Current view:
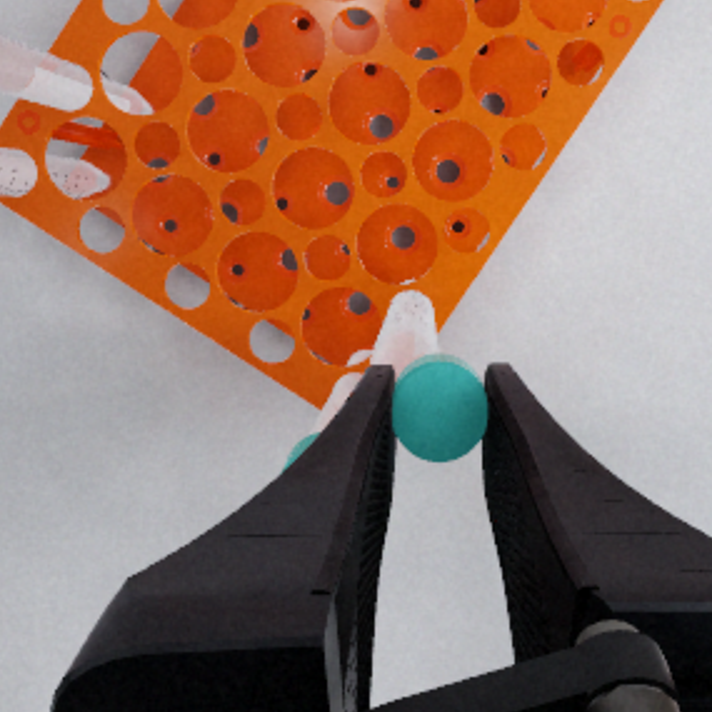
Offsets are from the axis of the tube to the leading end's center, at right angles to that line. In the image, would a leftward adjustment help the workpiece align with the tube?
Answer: Yes
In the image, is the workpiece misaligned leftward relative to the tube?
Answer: No
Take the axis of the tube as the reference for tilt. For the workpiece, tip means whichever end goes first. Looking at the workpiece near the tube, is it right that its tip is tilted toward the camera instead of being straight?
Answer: No
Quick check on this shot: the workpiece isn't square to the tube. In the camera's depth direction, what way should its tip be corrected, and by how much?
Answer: Toward the camera, 9°
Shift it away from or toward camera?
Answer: Toward
